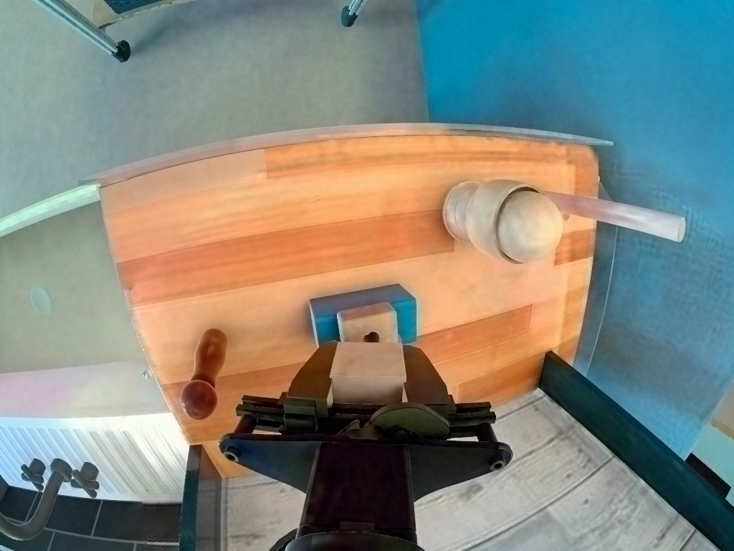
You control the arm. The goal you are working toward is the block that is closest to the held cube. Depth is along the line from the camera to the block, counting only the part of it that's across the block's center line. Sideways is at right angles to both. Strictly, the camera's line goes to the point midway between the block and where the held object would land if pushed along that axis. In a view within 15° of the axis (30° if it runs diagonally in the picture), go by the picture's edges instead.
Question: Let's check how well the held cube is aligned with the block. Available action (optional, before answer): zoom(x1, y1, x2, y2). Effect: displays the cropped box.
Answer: zoom(250, 310, 410, 470)
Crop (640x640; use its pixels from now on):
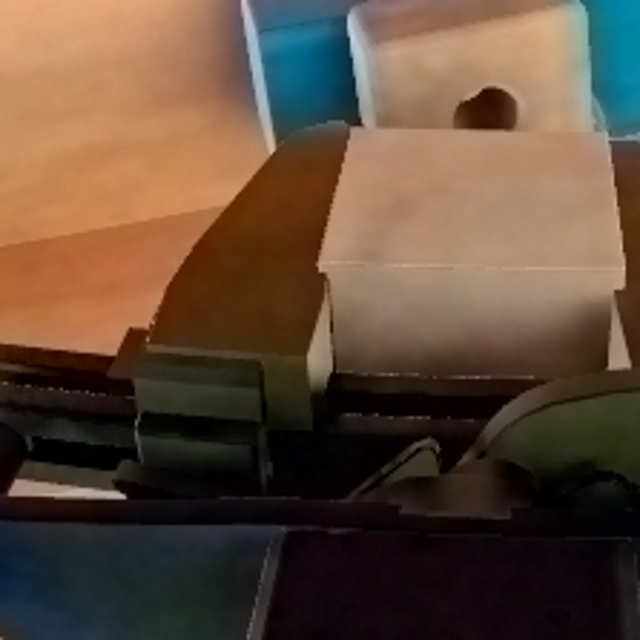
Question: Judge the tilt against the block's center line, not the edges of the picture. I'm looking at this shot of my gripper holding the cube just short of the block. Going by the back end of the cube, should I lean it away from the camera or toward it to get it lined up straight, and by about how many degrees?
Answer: Away from the camera, 10°
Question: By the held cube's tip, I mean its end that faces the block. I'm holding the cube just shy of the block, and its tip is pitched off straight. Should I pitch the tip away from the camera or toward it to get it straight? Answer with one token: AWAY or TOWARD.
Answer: TOWARD
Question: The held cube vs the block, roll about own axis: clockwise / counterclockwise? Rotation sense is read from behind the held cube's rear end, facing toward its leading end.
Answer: Clockwise
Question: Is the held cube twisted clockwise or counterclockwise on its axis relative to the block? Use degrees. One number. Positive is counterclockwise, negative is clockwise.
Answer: -6
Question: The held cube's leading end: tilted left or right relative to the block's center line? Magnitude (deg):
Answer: 15° right
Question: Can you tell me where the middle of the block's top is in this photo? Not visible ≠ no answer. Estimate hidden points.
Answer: [488, 122]
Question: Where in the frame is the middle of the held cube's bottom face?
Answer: [478, 234]
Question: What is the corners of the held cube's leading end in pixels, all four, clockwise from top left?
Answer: [351, 126], [607, 131], [595, 330], [360, 325]
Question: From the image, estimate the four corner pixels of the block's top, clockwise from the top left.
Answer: [364, 48], [589, 1], [598, 186], [391, 236]
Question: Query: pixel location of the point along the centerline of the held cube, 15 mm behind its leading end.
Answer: [474, 306]
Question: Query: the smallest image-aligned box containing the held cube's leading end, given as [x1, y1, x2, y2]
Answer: [351, 126, 607, 330]
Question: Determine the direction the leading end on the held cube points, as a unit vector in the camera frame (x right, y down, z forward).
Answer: [0.04, -0.27, 0.96]
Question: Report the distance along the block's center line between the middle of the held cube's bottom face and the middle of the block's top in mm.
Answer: 20.0 mm
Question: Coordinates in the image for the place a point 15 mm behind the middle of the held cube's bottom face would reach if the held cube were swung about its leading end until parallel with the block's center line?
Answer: [517, 306]
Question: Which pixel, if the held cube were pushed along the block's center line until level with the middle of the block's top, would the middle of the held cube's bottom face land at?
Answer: [435, 152]
